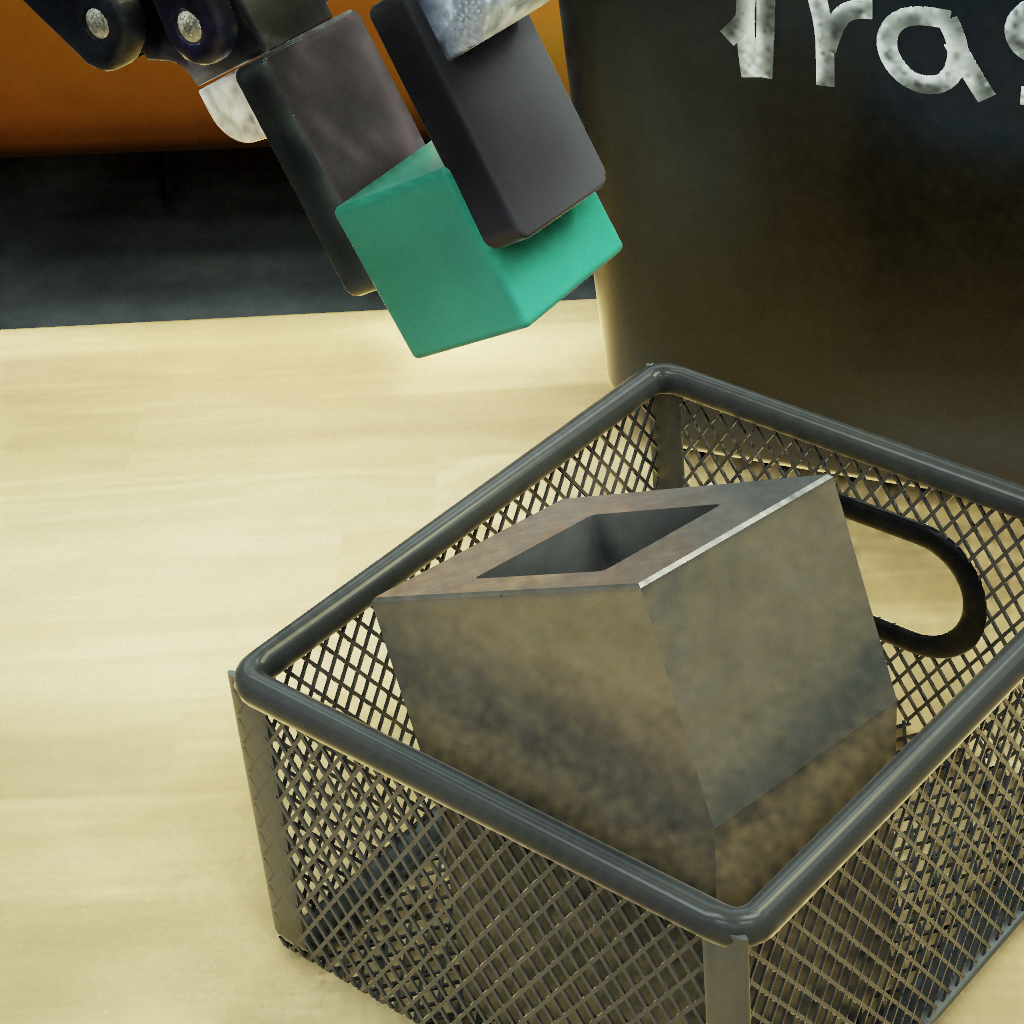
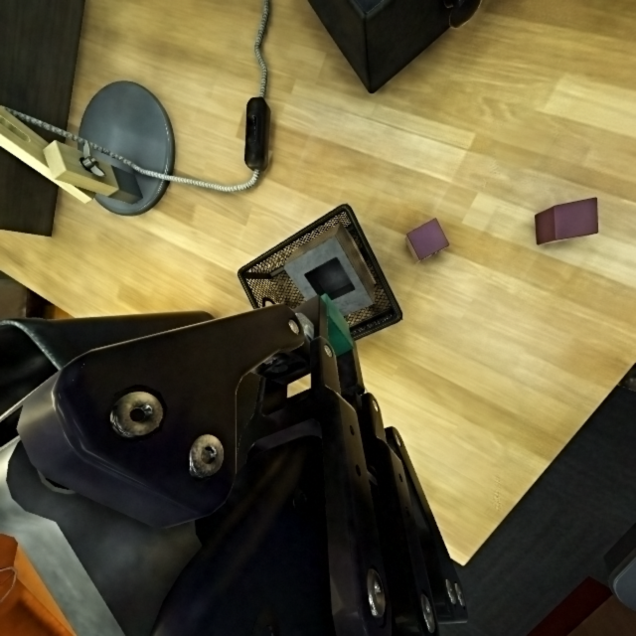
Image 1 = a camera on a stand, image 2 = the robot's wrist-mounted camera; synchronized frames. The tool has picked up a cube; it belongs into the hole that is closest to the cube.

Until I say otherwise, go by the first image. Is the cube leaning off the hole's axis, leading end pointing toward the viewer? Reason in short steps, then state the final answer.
If it were straight, the cube would be seen about 83° from end-on
It's seen about 79° from end-on
Its back end leans 83 - 79 = 4° toward the viewer, so its leading end points away from the viewer
Answer: No

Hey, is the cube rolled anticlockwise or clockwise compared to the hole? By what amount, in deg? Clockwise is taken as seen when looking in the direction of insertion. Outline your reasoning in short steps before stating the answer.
Across its leading end, its midline runs from [469, 346] to [568, 265]
Matched to the hole, that would run from [467, 346] to [569, 265]
So it's rolled about 1° anticlockwise
Answer: 1° anticlockwise

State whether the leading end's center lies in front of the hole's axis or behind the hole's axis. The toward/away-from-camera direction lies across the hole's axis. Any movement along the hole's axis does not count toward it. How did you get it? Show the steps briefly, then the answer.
The first image: leading end at [520, 305], hole at [597, 541]
The second image: leading end at [319, 318], hole at [329, 281]
Let g be the gap along the axis, d the offset away from the first image's camera, and s the offset to the right in the first image
s ≈ -0.7 mm
In the first image it looks 36.5 mm out along the axis: 0.98 g + 0.22 d = 36.5
In the second image it looks 22.8 mm out along the axis: 0.45 g + 0.89 d + 0.06 s = 22.8
Solving: g = 35.5 mm, d = 7.7 mm
Answer: Behind

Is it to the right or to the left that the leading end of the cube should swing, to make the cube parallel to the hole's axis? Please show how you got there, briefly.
Leading end at [520, 305]
20 mm back along its center line: [455, 185]
If it were straight, that would be at [479, 174]
The difference has a component of 26.4 px to the left
At about 6.89 px/mm, that's 26.4 / 6.89 = 3.8 mm
Its back end leans asin(3.8 / 20) = 11° that way, so its leading end points to the right
Answer: Left
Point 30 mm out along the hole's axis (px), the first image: [537, 347]
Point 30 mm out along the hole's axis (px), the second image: [322, 303]
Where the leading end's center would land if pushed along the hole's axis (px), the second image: [328, 291]
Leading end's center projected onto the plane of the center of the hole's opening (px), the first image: [590, 532]

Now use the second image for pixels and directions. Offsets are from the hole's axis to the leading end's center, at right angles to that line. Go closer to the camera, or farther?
Closer.

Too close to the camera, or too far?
Too far.
